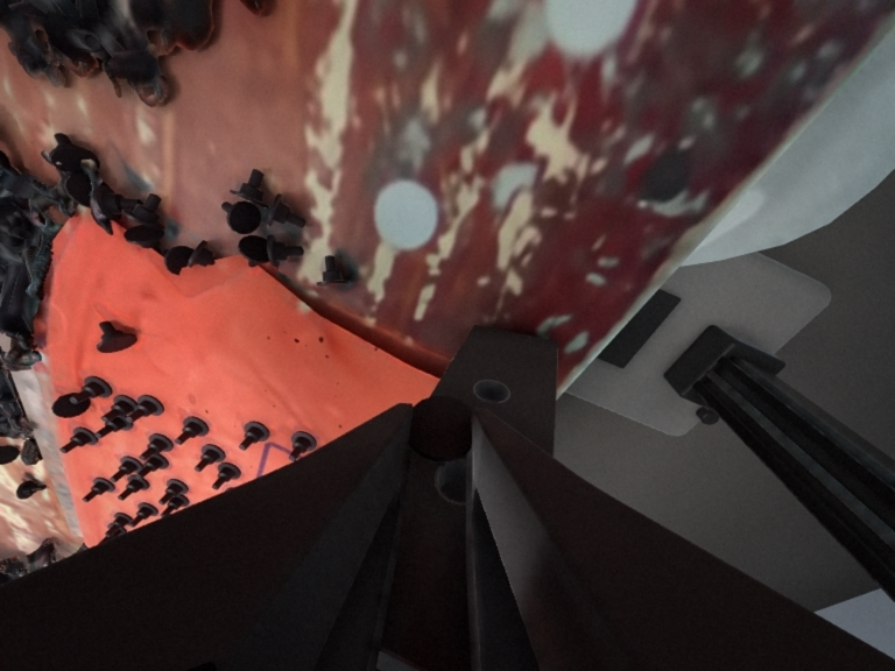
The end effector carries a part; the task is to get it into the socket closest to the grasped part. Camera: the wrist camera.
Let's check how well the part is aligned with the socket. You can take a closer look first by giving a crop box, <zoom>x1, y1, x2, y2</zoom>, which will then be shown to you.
<zoom>360, 370, 520, 530</zoom>
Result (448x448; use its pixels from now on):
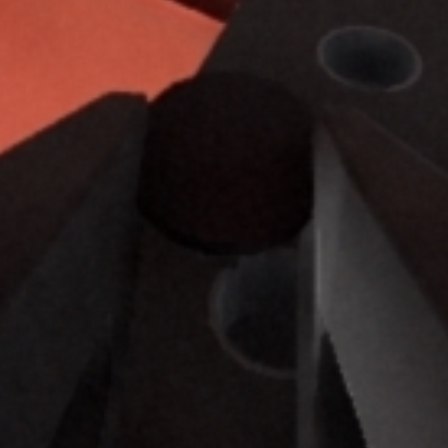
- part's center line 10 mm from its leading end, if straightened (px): (227, 152)
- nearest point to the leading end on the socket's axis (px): (292, 238)
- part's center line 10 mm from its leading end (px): (226, 175)
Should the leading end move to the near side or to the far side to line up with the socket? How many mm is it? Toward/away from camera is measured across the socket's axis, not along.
far side, 1.8 mm
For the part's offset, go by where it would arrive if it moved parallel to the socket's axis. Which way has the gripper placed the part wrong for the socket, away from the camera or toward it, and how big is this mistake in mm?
Toward the camera, 1.8 mm.
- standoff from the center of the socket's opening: 8.3 mm
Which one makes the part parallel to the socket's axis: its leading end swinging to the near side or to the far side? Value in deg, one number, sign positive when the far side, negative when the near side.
-12
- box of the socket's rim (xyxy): [216, 253, 350, 370]
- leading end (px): (220, 247)
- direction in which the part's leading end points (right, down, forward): [-0.07, 0.77, 0.64]
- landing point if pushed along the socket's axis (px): (214, 317)
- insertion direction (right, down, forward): [-0.07, 0.88, 0.47]
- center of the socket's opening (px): (283, 307)
